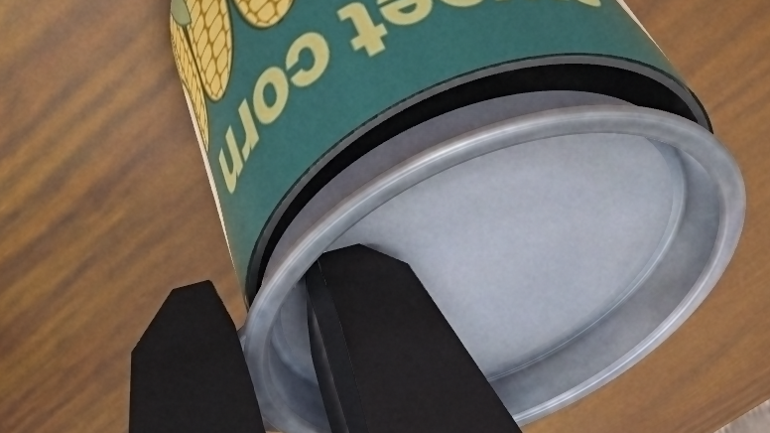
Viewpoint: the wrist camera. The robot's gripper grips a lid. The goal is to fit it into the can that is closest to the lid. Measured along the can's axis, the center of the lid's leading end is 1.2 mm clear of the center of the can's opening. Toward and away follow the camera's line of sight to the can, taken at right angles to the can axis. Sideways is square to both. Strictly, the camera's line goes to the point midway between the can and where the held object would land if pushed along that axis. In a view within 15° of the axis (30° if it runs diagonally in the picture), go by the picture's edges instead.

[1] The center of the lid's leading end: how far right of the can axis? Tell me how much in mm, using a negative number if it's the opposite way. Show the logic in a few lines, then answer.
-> Leading end at [477, 262], can at [486, 247]
Gap along the axis ≈ 1.2 mm
Pushed straight in, it lands at [474, 255]
Its miss has a component of 14.4 px left
Scale that way ≈ 7.6 px/mm
Offset = 14.4 / 7.6 = 1.9 mm
Final answer: -1.9

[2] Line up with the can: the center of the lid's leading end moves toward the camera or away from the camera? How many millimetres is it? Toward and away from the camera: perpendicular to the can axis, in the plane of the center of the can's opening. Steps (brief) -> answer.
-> Leading end at [477, 262], can at [486, 247]
Gap along the axis ≈ 1.2 mm
Pushed straight in, it lands at [474, 255]
Its miss has a component of 1.9 px away from the camera
Scale that way ≈ 4.34 px/mm
Offset = 1.9 / 4.34 = 0.4 mm
Final answer: Toward, 0.4 mm

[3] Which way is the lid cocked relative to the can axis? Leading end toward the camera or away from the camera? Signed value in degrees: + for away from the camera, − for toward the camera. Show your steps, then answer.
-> If it were straight, the lid would be seen about 56° from end-on
It's seen about 56° from end-on
Its tail end leans 56 - 56 = 0°
Final answer: 0

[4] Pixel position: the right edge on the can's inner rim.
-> [703, 141]

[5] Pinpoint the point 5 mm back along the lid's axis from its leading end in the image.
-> [491, 291]

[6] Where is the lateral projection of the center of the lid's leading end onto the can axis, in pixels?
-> [489, 254]
